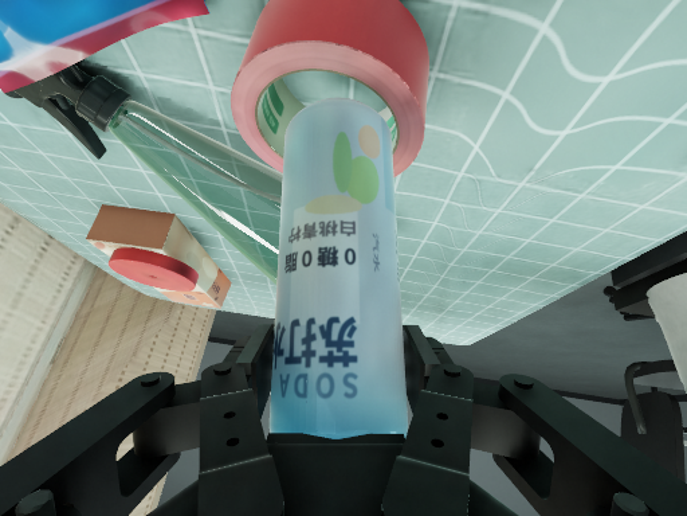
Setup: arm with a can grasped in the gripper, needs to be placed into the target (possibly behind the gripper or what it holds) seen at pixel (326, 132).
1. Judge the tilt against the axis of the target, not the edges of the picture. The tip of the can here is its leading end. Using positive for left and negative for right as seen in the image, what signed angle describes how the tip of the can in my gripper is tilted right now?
9.6°
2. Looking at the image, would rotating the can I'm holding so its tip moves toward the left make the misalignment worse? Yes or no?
Yes
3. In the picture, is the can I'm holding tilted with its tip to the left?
Yes
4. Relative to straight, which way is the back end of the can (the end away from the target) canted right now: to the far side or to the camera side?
Far side
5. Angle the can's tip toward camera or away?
away
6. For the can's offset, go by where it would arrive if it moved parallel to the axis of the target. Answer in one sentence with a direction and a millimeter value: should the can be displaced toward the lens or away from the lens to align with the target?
It should be displaced 12 mm away from the lens.
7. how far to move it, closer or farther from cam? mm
farther, 12 mm
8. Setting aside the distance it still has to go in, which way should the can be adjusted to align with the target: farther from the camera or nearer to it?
Farther
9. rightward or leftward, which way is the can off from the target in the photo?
rightward
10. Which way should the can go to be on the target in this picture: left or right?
left
